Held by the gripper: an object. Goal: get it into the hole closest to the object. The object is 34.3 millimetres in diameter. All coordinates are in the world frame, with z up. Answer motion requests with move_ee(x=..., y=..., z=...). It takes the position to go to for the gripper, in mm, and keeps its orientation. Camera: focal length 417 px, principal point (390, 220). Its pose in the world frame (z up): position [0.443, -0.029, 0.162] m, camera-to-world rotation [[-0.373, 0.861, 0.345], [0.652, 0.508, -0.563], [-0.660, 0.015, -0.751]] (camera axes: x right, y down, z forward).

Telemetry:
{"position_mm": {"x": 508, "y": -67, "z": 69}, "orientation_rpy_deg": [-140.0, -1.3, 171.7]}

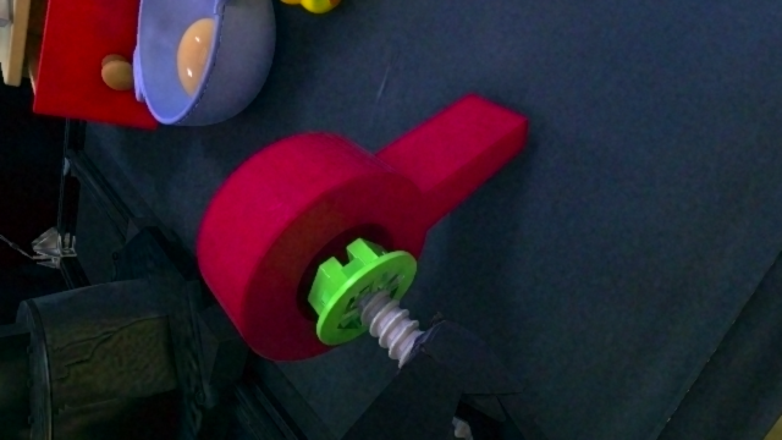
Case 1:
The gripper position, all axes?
{"x": 508, "y": -67, "z": 69}

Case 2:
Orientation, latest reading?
[-140.0, -1.3, 171.7]

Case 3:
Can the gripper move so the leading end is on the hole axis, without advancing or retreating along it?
move_ee(x=512, y=-67, z=63)
